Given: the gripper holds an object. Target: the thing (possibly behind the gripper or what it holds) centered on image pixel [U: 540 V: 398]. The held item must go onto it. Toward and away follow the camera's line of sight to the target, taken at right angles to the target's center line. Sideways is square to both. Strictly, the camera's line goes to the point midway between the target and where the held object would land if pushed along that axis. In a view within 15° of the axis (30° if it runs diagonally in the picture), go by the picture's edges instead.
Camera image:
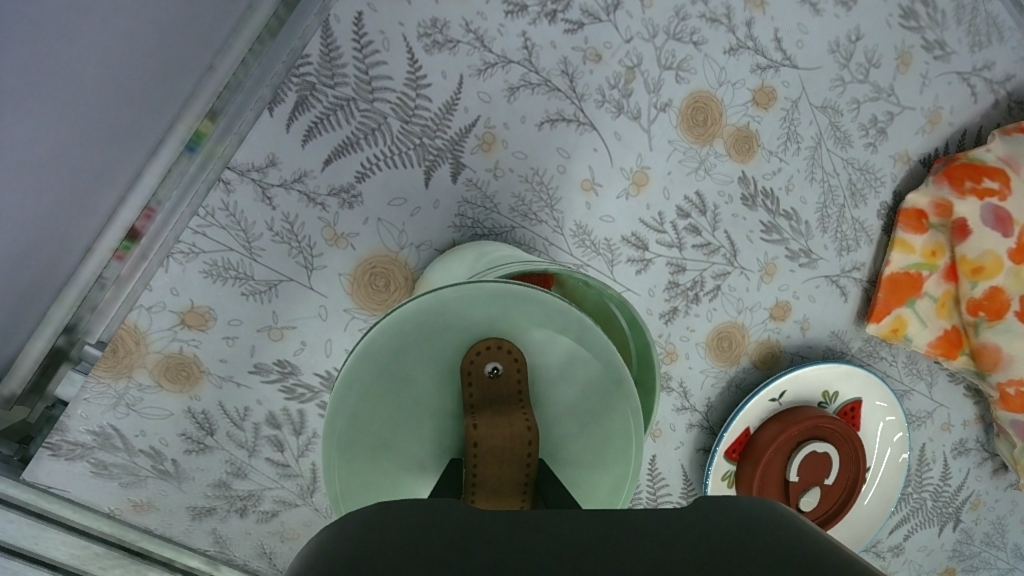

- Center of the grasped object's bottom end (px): (486, 428)
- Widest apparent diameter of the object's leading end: 306 px
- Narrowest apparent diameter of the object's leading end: 281 px
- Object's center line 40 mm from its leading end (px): (495, 494)
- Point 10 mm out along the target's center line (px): (547, 408)
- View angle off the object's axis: 27 deg
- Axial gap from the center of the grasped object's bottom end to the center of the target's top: 8.3 mm
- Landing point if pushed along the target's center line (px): (482, 418)
